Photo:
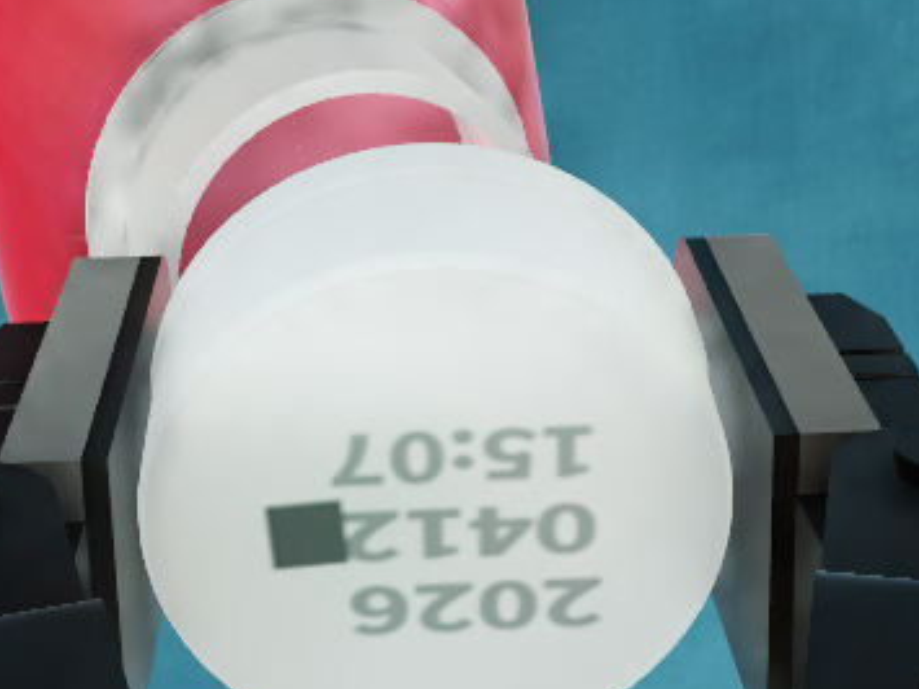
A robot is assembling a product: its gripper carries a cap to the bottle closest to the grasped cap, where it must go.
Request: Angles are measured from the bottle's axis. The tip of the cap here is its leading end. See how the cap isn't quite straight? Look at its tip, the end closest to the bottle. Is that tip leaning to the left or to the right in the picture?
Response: Right
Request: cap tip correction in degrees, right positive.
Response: -14
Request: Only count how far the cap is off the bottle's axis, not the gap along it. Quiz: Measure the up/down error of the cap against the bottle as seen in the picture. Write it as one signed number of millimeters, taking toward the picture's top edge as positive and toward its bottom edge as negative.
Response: -2.3 mm
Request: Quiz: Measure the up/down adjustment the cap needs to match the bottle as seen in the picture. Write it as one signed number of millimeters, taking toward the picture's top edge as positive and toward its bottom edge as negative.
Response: +2.3 mm
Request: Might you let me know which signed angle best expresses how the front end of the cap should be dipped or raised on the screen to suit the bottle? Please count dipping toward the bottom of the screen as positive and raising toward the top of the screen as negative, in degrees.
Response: +8°
